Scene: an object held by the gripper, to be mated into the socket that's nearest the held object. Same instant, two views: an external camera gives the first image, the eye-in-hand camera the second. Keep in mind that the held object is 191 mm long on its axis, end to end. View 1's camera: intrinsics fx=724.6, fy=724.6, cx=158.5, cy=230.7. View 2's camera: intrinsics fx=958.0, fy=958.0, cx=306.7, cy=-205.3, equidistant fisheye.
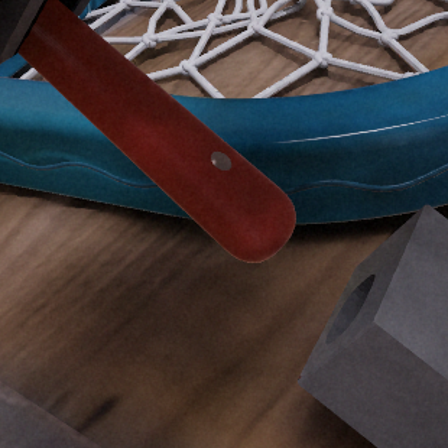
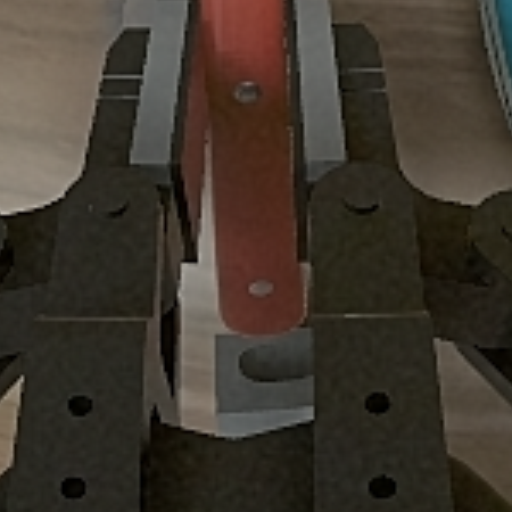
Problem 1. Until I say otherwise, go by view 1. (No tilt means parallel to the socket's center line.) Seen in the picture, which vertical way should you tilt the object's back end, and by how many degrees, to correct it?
Down, 4°
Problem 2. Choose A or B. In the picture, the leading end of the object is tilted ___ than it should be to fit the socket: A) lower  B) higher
A
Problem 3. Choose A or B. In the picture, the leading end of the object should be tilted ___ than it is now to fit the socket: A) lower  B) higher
B
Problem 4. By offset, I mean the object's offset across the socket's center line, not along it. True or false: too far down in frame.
False
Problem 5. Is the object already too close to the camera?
Yes
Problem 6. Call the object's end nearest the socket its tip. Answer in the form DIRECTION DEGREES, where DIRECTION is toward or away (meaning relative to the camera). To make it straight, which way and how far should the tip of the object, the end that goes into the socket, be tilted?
toward 2
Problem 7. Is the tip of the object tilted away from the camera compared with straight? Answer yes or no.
yes
